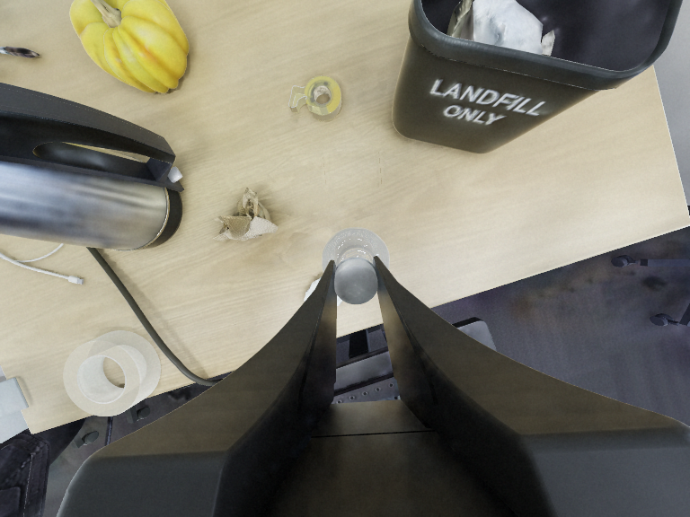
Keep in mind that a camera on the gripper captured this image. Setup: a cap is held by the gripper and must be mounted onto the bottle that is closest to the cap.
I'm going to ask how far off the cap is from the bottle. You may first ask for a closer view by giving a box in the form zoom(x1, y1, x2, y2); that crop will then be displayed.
zoom(290, 240, 390, 340)
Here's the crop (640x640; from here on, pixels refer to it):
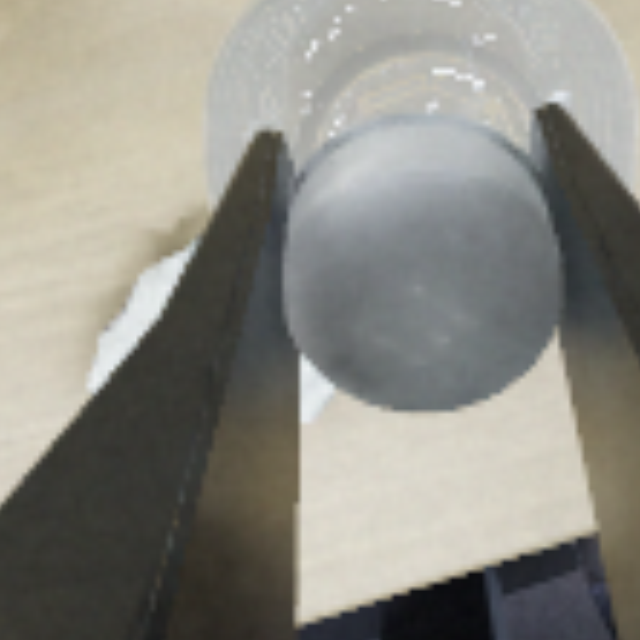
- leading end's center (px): [418, 241]
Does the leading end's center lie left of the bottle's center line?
yes
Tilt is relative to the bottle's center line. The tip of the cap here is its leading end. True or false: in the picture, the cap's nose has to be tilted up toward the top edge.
False
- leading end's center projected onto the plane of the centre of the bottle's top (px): [416, 228]
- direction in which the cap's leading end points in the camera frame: [0.01, -0.34, 0.94]
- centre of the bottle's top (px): [428, 174]
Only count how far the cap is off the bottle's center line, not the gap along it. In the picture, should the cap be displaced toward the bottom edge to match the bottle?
No
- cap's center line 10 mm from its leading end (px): [422, 286]
